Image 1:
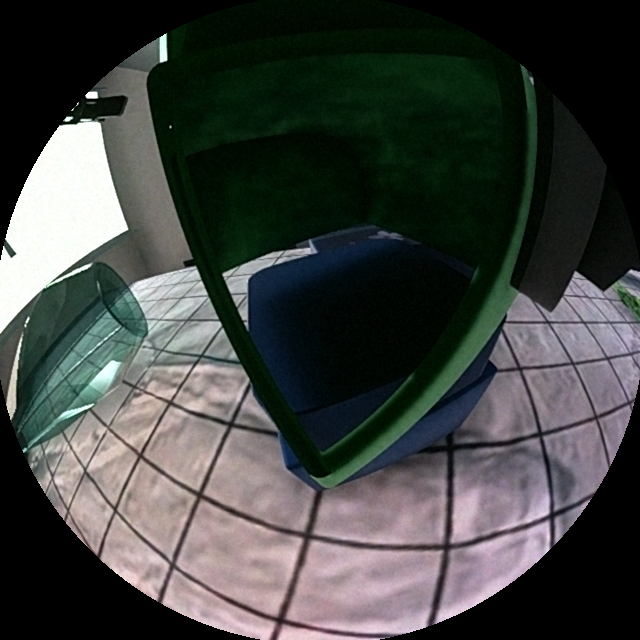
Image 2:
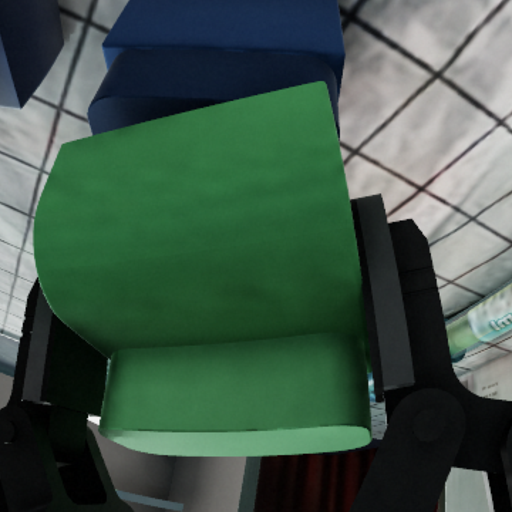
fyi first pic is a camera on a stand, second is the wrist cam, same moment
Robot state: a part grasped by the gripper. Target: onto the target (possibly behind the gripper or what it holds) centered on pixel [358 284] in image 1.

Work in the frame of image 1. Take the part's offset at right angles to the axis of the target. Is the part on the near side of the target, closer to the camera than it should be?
Yes

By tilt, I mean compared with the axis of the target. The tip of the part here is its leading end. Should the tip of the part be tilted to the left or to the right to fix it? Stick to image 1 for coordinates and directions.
The tip should be tilted to the right.

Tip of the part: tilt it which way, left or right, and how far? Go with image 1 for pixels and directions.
4° to the right

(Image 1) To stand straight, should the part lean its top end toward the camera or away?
away

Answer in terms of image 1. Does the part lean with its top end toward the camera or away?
toward

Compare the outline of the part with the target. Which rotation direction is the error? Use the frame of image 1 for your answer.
Counterclockwise
